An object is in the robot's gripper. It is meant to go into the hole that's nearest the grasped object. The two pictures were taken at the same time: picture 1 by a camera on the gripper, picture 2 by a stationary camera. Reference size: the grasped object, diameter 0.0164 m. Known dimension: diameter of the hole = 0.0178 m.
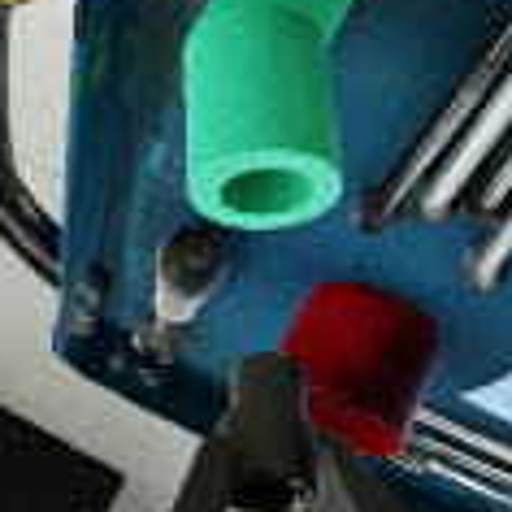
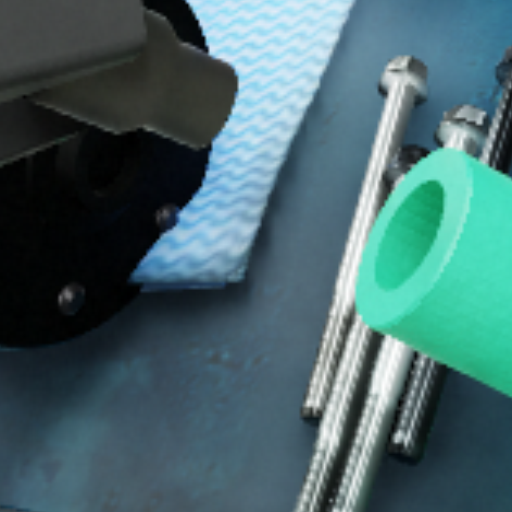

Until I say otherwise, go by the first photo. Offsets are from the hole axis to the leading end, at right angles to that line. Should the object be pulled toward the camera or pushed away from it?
pulled

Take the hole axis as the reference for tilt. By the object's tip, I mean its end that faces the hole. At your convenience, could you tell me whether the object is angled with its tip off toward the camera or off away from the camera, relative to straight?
Away

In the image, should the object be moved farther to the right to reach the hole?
Yes

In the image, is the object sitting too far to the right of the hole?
No

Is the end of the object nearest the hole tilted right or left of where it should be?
right
